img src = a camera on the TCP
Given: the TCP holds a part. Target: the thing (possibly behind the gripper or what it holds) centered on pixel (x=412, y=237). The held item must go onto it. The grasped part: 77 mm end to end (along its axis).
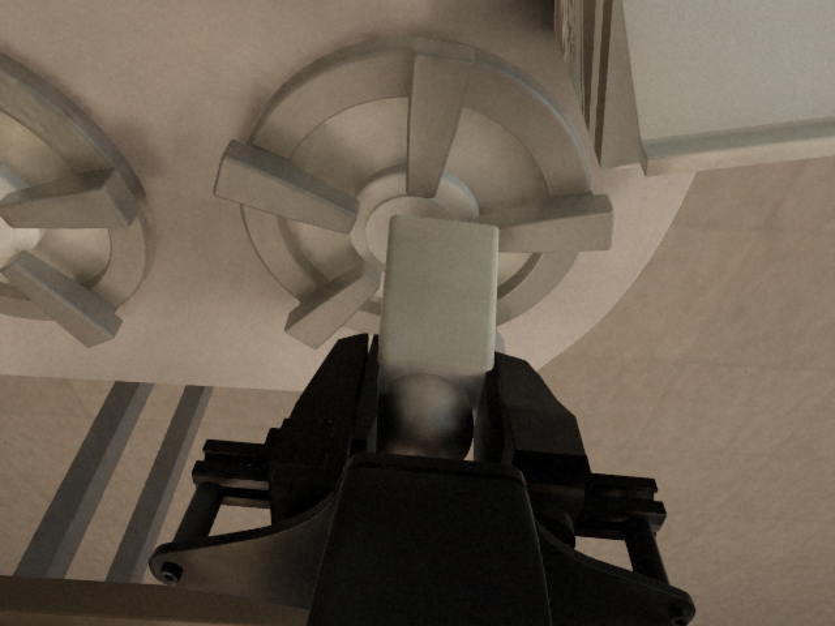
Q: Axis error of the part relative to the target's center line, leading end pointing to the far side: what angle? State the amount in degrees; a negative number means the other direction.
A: 0
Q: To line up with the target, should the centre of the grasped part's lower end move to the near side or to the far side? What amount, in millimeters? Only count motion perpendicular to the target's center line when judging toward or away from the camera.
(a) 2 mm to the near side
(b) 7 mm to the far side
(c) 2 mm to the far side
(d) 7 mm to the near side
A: b
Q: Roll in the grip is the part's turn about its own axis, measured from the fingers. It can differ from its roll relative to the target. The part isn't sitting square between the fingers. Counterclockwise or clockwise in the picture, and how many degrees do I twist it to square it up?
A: Counterclockwise, 2°
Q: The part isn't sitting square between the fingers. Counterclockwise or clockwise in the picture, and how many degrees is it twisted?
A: Clockwise, 2°
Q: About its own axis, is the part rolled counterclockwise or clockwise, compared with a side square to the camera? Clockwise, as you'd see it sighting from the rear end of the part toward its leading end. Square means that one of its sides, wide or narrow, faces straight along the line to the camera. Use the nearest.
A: Clockwise
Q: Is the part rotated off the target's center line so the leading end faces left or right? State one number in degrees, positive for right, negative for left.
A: 1
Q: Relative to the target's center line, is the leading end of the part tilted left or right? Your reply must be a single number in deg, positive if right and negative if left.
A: 1
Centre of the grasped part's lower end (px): (438, 260)
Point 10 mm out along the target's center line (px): (411, 254)
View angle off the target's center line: 38°
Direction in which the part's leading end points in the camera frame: [0.07, -0.72, 0.69]
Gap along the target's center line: 21 mm
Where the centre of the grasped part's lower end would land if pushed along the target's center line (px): (440, 222)
